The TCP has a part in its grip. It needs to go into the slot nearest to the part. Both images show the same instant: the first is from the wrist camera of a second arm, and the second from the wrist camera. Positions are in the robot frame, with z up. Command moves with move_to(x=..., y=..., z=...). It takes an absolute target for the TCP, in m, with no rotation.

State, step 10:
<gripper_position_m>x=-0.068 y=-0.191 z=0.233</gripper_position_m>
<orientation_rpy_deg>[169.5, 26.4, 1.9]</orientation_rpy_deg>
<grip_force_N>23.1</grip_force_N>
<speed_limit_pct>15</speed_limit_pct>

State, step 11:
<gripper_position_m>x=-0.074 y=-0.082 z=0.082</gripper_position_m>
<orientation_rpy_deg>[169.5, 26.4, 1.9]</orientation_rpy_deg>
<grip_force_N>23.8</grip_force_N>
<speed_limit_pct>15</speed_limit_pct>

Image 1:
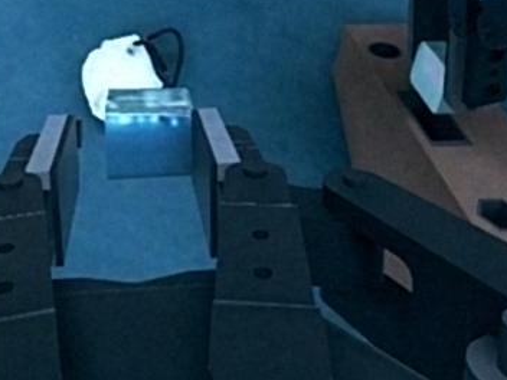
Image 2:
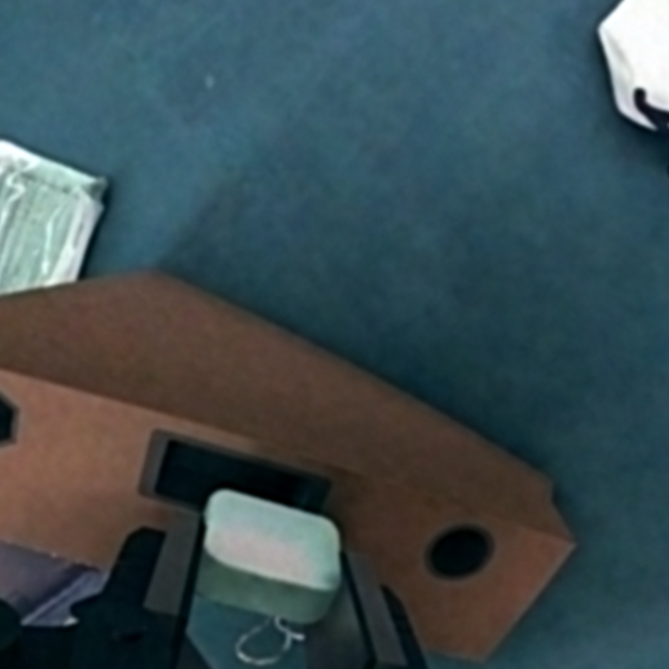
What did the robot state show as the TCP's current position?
x=-0.074 y=-0.082 z=0.082

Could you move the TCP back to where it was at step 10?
move_to(x=-0.068, y=-0.191, z=0.233)

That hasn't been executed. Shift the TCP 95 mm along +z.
move_to(x=-0.074, y=-0.082, z=0.177)
